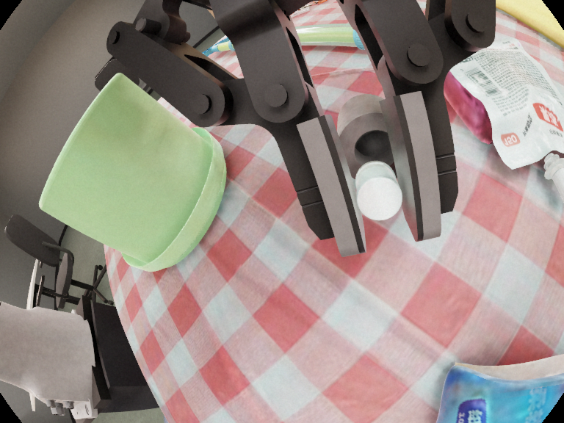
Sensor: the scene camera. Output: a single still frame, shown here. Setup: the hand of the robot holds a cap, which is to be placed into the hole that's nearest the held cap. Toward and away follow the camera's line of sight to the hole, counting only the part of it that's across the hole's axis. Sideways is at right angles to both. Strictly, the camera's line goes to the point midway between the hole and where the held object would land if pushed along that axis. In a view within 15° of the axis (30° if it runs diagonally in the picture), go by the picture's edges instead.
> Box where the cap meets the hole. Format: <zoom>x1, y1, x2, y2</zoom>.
<zoom>300, 100, 460, 260</zoom>
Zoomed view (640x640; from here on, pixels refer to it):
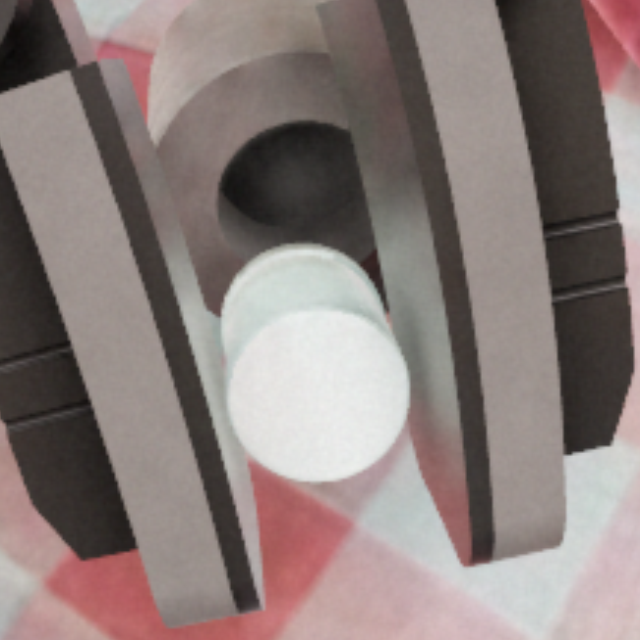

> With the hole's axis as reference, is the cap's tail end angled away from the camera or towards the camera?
towards

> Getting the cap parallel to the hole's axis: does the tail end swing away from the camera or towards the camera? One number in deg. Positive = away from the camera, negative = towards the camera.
+16
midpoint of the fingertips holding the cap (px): (334, 443)
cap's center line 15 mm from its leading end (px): (315, 380)
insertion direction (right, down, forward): [0.22, -0.64, 0.74]
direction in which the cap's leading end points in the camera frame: [0.31, -0.41, 0.86]
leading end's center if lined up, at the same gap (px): (310, 224)

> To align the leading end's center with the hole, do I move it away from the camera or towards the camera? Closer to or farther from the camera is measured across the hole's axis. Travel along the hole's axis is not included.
towards

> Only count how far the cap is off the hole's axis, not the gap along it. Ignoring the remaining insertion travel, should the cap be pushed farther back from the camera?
No.
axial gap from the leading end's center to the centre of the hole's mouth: 4.0 mm
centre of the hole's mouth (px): (305, 205)
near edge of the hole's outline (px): (283, 123)
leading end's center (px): (302, 322)
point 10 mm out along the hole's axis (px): (320, 258)
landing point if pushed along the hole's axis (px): (297, 300)
